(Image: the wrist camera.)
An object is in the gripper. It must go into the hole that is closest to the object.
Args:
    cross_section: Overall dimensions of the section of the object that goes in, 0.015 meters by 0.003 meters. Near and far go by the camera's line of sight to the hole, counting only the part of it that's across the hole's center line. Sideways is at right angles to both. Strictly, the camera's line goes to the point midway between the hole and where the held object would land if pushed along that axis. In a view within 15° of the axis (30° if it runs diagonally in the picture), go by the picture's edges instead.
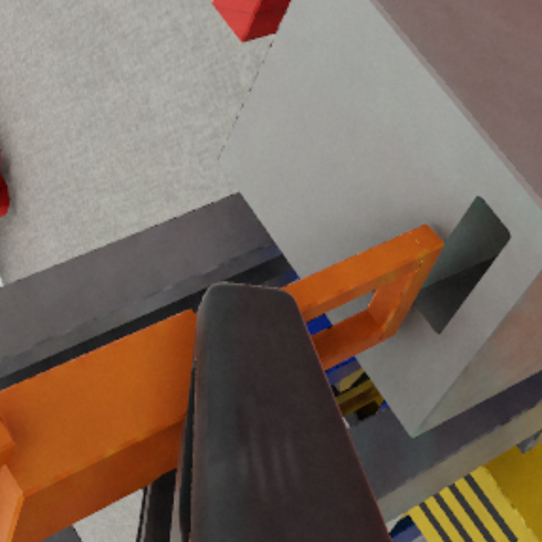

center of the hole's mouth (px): [457, 267]
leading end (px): [411, 280]
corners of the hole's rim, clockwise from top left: [478, 193], [512, 235], [438, 336], [408, 295]
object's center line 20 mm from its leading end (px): [255, 354]
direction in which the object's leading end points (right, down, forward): [0.75, -0.24, 0.62]
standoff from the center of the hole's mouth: 1 mm
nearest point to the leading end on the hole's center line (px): [451, 270]
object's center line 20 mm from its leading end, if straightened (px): [252, 348]
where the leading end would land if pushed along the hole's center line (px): [417, 277]
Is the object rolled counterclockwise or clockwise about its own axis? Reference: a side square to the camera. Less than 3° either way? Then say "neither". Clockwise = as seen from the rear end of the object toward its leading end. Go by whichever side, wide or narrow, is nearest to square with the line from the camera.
counterclockwise
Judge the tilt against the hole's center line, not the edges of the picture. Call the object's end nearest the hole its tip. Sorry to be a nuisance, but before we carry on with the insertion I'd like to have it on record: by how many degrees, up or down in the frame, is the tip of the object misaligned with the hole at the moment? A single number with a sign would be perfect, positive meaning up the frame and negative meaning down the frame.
+2°
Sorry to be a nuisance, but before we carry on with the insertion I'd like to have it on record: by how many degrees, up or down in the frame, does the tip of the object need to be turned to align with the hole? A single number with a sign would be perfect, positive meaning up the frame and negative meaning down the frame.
-2°
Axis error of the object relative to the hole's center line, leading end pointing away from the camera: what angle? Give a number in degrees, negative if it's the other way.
0
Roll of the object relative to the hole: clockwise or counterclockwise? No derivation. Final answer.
counterclockwise
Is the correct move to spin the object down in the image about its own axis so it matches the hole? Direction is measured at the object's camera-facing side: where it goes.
yes
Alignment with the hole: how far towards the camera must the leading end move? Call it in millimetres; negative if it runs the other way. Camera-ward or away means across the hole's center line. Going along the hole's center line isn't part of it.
6
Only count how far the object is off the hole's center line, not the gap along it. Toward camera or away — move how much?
6 mm toward the camera.
